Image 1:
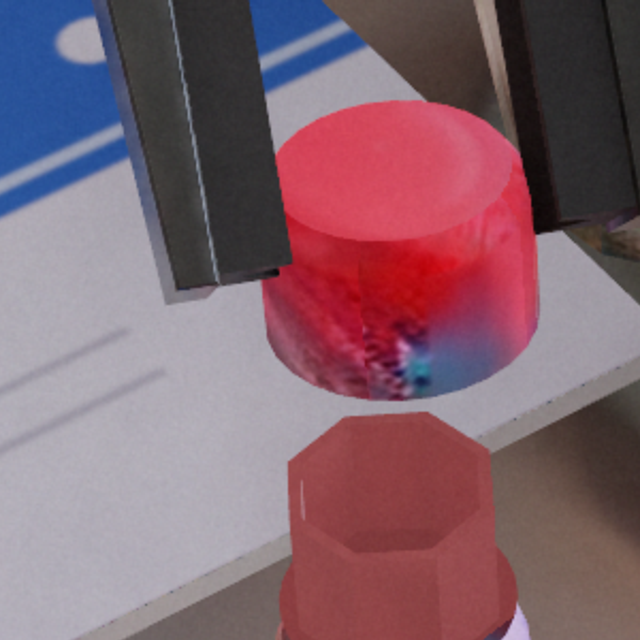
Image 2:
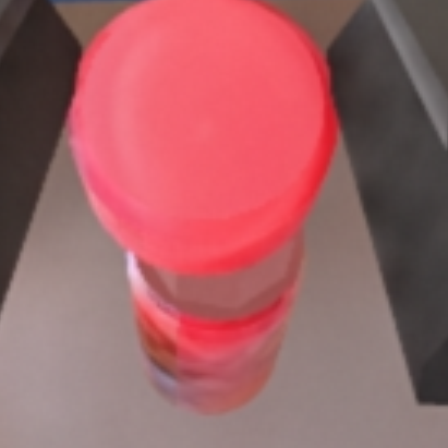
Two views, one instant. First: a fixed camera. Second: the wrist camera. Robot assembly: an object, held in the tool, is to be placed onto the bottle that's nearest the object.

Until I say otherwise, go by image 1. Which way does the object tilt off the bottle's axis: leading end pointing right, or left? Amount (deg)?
0.5° right

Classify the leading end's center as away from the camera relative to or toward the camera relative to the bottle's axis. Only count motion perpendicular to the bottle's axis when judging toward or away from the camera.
away

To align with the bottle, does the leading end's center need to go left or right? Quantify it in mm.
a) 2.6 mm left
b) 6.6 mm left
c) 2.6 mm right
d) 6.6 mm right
a

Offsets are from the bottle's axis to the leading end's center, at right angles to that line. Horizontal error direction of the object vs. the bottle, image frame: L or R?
R

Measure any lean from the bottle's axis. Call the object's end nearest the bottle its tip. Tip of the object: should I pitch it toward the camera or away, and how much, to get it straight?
Away, 6.9°

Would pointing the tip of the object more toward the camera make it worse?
Yes

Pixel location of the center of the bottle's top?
x=389, y=486

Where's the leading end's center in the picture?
x=402, y=318

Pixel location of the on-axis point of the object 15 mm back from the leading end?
x=393, y=203

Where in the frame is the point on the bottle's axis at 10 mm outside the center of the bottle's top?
x=385, y=421

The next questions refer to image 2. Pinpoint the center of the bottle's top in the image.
x=222, y=193

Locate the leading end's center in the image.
x=201, y=157

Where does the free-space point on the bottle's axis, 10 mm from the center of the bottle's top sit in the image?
x=224, y=165

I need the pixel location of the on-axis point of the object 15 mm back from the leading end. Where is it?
x=202, y=116

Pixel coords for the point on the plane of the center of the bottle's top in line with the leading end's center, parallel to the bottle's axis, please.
x=198, y=218

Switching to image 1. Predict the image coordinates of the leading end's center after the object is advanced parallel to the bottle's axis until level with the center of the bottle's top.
x=411, y=456
